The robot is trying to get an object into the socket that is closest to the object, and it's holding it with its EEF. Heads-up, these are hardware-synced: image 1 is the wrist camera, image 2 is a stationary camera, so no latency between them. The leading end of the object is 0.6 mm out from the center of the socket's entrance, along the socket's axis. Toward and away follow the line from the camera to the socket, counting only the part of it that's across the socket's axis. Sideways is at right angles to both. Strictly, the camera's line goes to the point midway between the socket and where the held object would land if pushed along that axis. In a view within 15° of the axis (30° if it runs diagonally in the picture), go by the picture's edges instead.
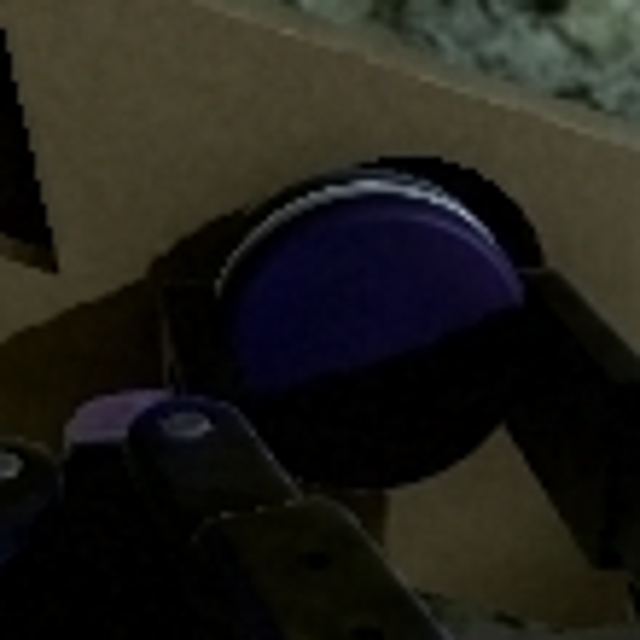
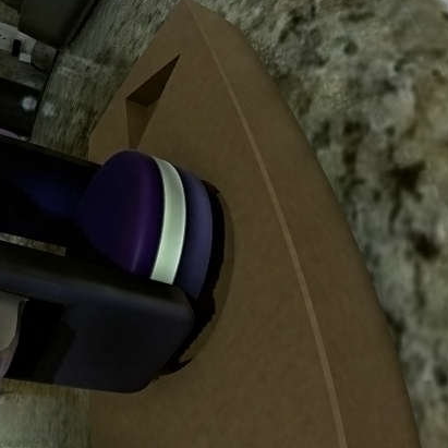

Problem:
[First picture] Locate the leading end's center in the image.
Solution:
[351, 310]
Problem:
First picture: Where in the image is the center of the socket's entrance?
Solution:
[395, 302]
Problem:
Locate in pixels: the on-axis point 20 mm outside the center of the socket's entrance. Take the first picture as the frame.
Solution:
[434, 368]
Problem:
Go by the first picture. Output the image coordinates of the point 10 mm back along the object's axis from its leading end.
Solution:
[367, 342]
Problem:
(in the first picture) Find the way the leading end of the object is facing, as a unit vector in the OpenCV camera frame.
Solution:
[-0.02, -0.34, 0.94]
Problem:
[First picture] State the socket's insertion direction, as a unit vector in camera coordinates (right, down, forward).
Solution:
[-0.02, -0.34, 0.94]
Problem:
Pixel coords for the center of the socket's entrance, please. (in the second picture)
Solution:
[166, 274]
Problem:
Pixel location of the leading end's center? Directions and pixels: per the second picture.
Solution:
[154, 258]
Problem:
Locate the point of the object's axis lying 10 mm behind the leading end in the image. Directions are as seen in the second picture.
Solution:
[112, 247]
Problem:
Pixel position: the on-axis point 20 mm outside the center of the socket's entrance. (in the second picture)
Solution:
[73, 251]
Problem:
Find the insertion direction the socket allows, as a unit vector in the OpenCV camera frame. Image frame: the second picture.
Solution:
[0.85, 0.18, 0.50]
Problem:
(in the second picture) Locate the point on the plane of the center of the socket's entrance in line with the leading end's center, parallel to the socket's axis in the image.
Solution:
[156, 259]
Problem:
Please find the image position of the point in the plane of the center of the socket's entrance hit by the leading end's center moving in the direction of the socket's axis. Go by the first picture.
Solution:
[351, 308]
